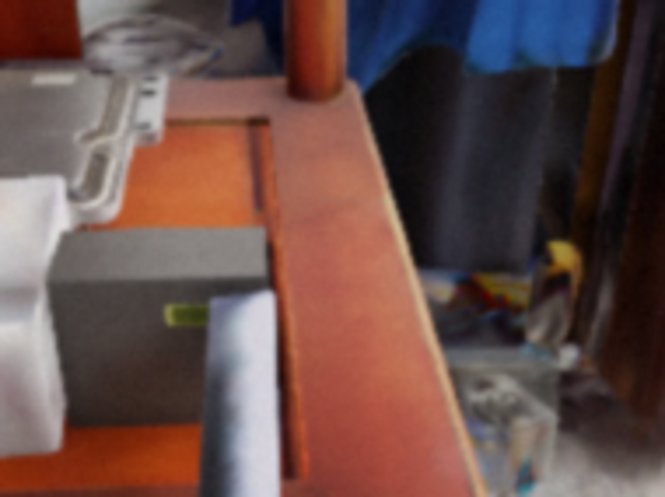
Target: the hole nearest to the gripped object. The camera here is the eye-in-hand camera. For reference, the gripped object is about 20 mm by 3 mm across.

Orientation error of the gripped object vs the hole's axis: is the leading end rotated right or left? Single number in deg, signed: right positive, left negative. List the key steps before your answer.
Leading end at (241, 299)
50 mm back along its center line: (240, 400)
If it were straight, that would be at (240, 395)
The difference has a component of 0.4 px right
At about 3.73 px/mm, that's 0.4 / 3.73 = 0.1 mm
Its back end leans asin(0.1 / 50) = 0° that way
Answer: 0

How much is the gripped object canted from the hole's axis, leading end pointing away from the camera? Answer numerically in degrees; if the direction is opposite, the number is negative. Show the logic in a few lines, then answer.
If it were straight, the gripped object would be seen about 31° from end-on
It's seen about 33° from end-on
Its back end leans 33 - 31 = 2° away from the camera, so its leading end points towards the camera
Answer: -2

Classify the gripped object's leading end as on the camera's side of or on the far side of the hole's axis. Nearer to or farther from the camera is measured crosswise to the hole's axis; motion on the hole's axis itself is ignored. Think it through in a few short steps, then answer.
Leading end at (241, 299), hole at (208, 314)
Gap along the axis ≈ 3.3 mm
Pushed straight in, it lands at (242, 293)
Its miss has a component of 22.9 px towards the camera
Scale that way ≈ 2.74 px/mm
Offset = 22.9 / 2.74 = 8.4 mm
Answer: camera's side
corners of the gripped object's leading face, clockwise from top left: (208, 299), (273, 290), (274, 299), (210, 307)
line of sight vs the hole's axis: 32°
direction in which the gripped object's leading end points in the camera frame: [-0.06, -0.59, 0.81]
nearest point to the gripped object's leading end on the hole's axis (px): (207, 320)
